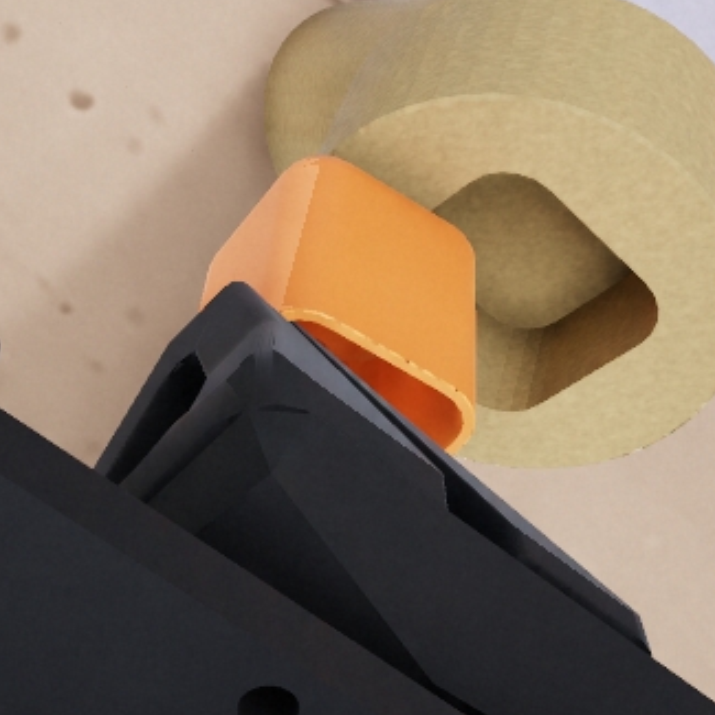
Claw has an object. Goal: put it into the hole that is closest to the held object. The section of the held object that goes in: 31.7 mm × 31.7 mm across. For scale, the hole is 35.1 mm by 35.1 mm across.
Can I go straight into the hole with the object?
No. Swing the object's rear end 9 deg left, pivoting on its leading end. Twist it 9 deg clockwise, as seen from its rear end. Move the object 24 mm right. Then slide it straight in.
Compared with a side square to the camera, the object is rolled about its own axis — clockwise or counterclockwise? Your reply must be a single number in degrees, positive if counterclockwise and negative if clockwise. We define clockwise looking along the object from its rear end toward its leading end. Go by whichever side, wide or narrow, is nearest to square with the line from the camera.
-29
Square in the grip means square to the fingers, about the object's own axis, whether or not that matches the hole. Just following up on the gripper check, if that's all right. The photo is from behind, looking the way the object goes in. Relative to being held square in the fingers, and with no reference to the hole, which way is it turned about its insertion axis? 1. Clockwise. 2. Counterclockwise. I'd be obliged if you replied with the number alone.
2
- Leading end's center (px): (340, 261)
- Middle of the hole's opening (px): (505, 298)
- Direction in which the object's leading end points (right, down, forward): [0.12, -0.61, 0.78]
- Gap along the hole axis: 3 mm
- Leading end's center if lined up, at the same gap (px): (501, 312)
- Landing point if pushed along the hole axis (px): (346, 248)
